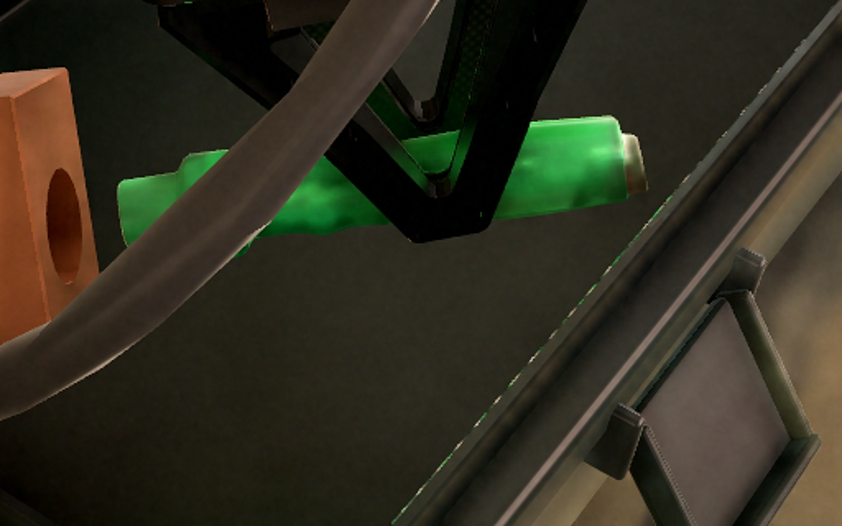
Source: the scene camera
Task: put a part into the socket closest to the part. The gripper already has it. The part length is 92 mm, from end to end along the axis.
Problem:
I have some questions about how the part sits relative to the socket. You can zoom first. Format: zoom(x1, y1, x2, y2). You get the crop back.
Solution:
zoom(0, 0, 500, 500)
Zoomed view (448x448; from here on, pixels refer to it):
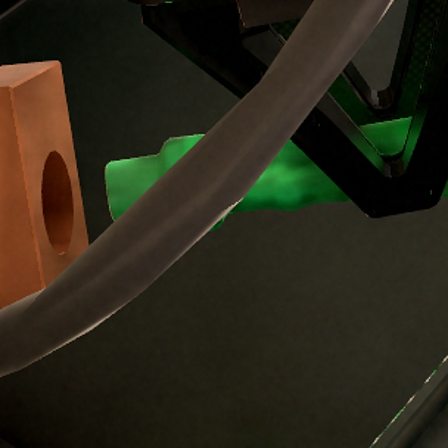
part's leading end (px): (110, 193)
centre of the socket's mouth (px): (57, 202)
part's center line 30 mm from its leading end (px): (262, 174)
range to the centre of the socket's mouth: 36.9 cm
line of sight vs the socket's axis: 71°
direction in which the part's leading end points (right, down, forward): [-0.99, 0.13, -0.01]
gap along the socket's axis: 10.8 mm
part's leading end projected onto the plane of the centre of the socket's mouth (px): (57, 198)
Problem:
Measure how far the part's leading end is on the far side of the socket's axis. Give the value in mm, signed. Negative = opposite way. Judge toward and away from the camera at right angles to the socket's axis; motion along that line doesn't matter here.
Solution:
-0.1
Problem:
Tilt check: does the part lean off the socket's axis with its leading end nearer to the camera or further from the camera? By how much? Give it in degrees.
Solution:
nearer, 10°
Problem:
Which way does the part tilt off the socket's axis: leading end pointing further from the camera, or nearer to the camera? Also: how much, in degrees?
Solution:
nearer, 10°
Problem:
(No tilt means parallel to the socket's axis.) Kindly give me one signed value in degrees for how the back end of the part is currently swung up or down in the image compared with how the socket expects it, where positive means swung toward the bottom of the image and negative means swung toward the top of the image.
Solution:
-2°
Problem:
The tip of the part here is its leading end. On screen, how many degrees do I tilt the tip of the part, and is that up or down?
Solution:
2°, up
